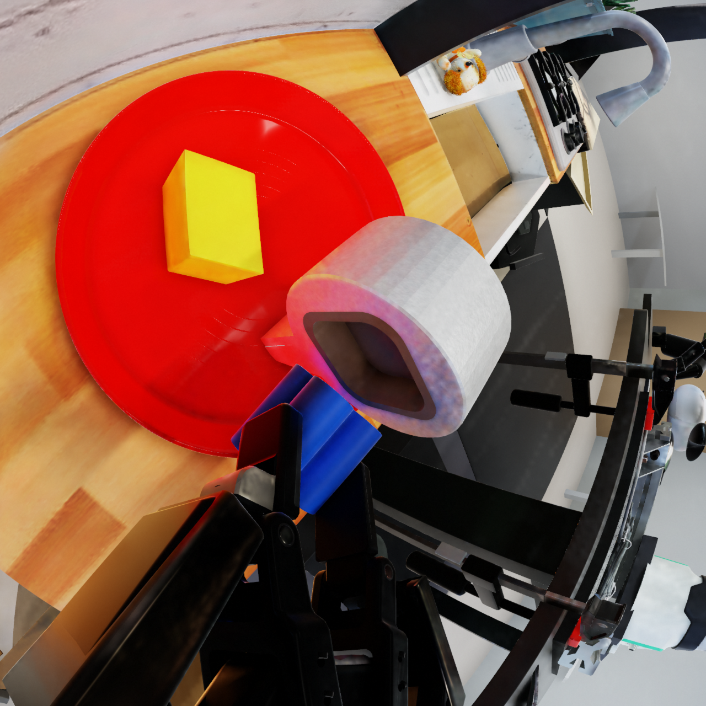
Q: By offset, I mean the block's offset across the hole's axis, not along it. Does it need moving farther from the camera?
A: No.
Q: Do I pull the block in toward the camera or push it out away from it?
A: Pull it in toward the camera, 21.0 mm.
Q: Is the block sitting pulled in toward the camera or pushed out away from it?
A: Pushed out away from the camera, 21.0 mm.
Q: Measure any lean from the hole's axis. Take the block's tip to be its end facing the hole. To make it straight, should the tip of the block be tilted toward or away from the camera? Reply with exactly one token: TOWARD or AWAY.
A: AWAY
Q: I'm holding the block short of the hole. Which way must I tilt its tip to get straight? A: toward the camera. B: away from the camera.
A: B
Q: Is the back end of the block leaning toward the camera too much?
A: No
